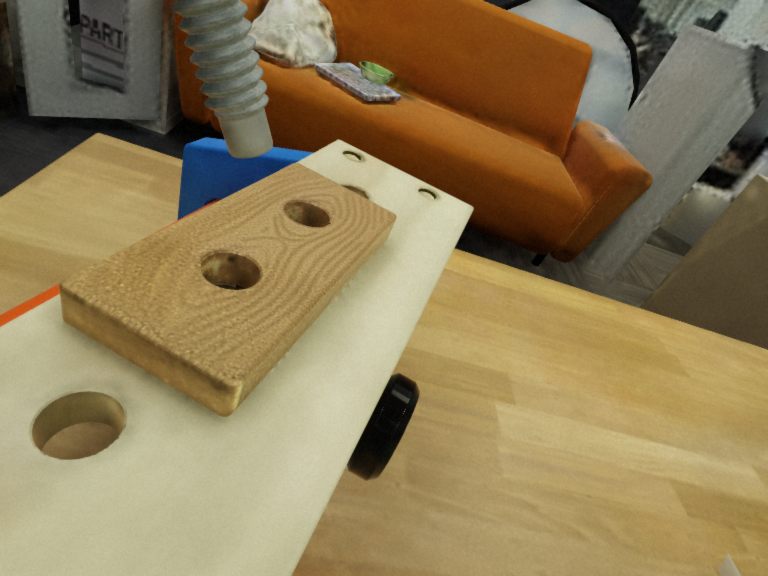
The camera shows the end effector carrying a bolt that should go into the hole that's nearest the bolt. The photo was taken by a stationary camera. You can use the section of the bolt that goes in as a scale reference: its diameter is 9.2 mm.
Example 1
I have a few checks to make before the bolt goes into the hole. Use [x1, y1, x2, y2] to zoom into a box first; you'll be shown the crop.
[140, 0, 580, 440]
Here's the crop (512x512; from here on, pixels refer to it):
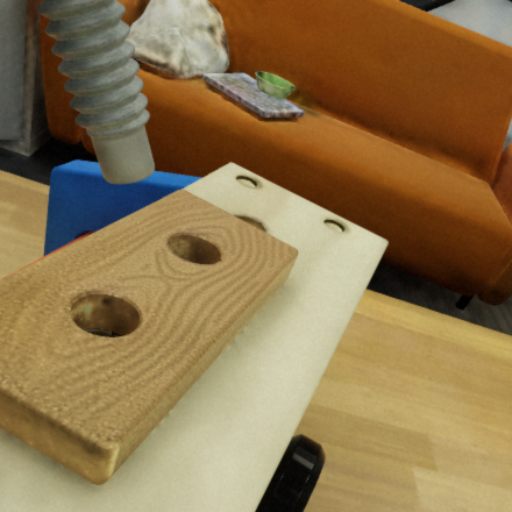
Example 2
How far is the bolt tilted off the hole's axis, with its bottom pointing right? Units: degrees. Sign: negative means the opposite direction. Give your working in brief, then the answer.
Bottom at (130, 174)
20 mm back along its center line: (91, 39)
If it were straight, that would be at (153, 46)
The difference has a component of 64.1 px left
At about 7.66 px/mm, that's 64.1 / 7.66 = 8.4 mm
Its rear end leans asin(8.4 / 20) = 25° that way, so its bottom points right
Answer: 25
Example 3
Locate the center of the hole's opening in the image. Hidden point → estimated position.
(106, 313)
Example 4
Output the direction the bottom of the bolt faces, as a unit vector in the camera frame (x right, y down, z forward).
[0.09, 0.75, 0.65]
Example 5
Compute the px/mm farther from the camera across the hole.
3.2
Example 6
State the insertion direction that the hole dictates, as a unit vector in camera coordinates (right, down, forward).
[-0.34, 0.74, 0.59]
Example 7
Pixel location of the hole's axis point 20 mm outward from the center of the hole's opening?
(122, 225)
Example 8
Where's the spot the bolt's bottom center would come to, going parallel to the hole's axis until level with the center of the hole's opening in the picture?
(104, 311)
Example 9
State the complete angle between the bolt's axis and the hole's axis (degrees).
25°
